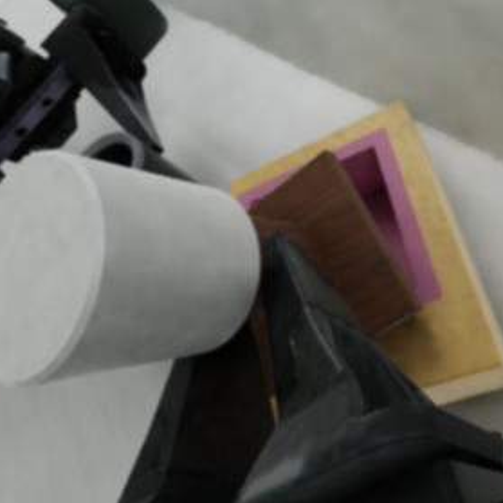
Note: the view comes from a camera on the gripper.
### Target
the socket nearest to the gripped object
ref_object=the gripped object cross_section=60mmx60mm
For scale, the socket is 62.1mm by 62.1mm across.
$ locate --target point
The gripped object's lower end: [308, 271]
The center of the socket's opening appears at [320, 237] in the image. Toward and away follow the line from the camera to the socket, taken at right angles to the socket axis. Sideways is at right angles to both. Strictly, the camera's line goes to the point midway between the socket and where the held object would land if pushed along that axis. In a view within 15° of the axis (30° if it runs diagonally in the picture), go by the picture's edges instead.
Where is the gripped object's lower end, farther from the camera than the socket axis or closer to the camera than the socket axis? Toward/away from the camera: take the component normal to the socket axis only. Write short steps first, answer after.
Leading end at [308, 271], socket at [320, 237]
Gap along the axis ≈ 14.3 mm
Pushed straight in, it lands at [326, 283]
Its miss has a component of 31.0 px closer to the camera
Scale that way ≈ 2.19 px/mm
Offset = 31.0 / 2.19 = 14.2 mm
=> closer
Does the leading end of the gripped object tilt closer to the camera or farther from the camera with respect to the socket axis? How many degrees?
farther, 9°
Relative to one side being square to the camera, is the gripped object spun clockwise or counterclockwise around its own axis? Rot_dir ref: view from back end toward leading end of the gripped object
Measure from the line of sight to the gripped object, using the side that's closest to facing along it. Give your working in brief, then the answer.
Across its leading end, its midline runs from [274, 200] to [347, 354]
Square to the camera, that would run from [310, 186] to [304, 363]
So it's rolled about 32° counterclockwise
=> counterclockwise
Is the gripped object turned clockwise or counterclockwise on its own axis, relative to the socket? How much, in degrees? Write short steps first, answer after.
Across its leading end, its midline runs from [274, 200] to [347, 354]
Matched to the socket, that would run from [284, 193] to [334, 360]
So it's rolled about 10° counterclockwise
=> counterclockwise, 10°
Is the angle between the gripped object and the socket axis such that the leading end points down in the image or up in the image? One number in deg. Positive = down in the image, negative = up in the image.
-15
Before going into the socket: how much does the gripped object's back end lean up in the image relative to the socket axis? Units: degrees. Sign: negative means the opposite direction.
-15
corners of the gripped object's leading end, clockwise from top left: [218, 243], [335, 153], [425, 307], [279, 395]
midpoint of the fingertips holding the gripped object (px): [254, 264]
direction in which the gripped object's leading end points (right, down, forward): [0.49, 0.20, 0.85]
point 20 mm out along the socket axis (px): [295, 217]
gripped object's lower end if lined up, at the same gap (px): [303, 223]
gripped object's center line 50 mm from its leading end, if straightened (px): [217, 212]
